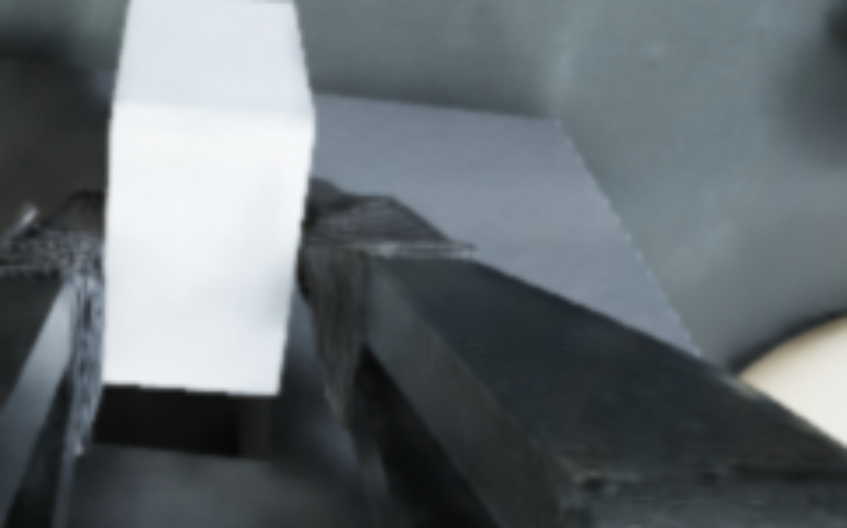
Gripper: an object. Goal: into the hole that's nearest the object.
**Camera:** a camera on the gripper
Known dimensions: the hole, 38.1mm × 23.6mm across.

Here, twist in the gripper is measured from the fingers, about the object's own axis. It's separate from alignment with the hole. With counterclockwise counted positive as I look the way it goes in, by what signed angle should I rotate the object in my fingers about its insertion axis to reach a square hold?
3°

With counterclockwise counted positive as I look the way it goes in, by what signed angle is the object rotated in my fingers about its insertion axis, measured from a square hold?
-3°

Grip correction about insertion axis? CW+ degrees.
-3°

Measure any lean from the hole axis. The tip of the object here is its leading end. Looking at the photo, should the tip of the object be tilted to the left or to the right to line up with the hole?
To the left.
